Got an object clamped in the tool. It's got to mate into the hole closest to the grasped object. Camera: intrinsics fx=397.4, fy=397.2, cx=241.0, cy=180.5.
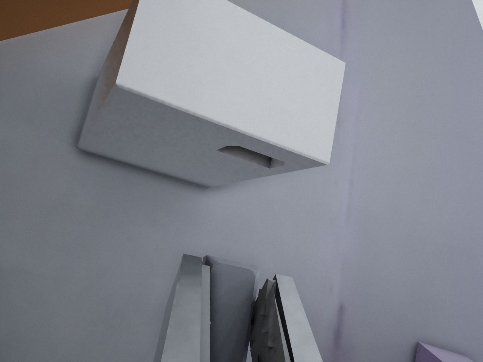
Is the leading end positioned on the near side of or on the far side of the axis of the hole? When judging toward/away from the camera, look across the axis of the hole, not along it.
near side

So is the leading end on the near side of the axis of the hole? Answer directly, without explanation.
yes

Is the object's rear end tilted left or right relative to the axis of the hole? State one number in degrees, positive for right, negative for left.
1.4

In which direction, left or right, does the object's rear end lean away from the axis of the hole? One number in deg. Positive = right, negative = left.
1.4

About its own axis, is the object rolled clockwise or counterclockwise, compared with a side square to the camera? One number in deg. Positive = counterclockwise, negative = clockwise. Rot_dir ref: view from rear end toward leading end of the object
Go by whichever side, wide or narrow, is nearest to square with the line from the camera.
-12.8

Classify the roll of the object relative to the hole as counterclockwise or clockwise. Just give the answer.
counterclockwise

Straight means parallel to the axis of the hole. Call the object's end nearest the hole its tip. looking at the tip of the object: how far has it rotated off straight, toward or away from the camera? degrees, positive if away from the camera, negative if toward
+8.1°

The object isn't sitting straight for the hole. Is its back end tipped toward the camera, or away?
Toward

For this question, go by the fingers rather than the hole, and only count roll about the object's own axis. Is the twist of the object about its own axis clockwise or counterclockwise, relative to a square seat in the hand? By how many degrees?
1.1° counterclockwise

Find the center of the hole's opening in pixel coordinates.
(252, 157)

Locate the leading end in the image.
(232, 261)

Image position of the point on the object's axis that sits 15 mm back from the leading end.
(221, 323)

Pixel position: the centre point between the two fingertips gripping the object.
(229, 293)

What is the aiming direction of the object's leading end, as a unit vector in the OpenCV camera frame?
[0.17, -0.93, 0.34]

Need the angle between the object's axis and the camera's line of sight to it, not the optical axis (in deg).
81.7

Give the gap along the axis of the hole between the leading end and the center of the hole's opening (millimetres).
28

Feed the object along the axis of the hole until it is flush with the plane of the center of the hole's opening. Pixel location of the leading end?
(254, 155)

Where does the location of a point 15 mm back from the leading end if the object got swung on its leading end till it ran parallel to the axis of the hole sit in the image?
(220, 322)

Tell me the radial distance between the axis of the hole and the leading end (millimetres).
2
